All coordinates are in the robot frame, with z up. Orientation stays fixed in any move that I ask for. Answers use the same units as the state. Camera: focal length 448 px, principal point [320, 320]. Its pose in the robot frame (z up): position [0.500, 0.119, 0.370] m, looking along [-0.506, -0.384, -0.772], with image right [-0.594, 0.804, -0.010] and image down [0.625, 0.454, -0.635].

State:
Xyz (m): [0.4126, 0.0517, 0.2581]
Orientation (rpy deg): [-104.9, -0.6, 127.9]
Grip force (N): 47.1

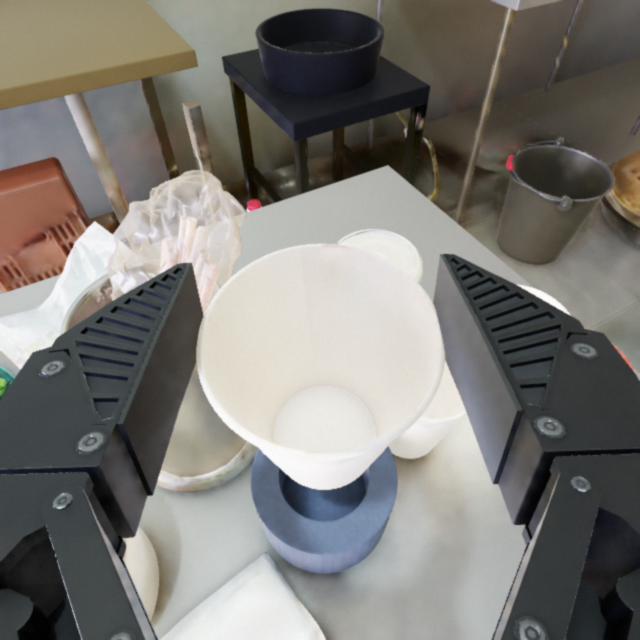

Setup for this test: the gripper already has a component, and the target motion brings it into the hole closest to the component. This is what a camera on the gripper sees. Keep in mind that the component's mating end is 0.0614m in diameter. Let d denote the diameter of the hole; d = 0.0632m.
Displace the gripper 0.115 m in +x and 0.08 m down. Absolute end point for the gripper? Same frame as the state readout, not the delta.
[0.5276, 0.0517, 0.1781]
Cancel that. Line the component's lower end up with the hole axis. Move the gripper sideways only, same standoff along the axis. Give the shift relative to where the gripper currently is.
[-0.0137, -0.0106, 0.0000]
